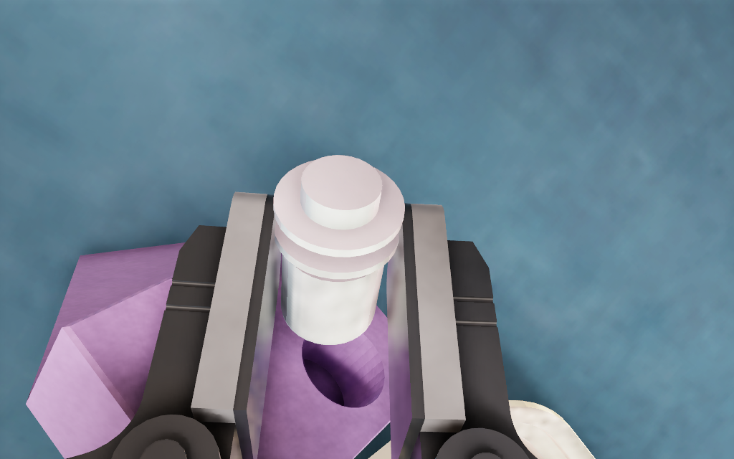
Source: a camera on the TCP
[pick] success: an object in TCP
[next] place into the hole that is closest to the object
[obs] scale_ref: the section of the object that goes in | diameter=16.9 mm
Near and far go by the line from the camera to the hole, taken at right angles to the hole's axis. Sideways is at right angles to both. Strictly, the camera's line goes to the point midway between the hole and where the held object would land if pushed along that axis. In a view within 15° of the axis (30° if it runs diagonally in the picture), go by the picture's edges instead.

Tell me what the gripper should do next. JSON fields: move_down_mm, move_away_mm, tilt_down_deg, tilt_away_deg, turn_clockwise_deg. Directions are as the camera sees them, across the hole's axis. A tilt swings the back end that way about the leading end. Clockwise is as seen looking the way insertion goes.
{"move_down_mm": 9.2, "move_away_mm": 3.1, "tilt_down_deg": 21, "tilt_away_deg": 15, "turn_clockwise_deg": 0}
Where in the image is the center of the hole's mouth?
(344, 362)
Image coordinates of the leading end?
(327, 310)
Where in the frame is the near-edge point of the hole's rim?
(318, 390)
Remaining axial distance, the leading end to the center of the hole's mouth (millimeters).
10 mm
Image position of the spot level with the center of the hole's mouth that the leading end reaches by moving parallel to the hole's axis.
(302, 336)
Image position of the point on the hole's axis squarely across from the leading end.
(371, 337)
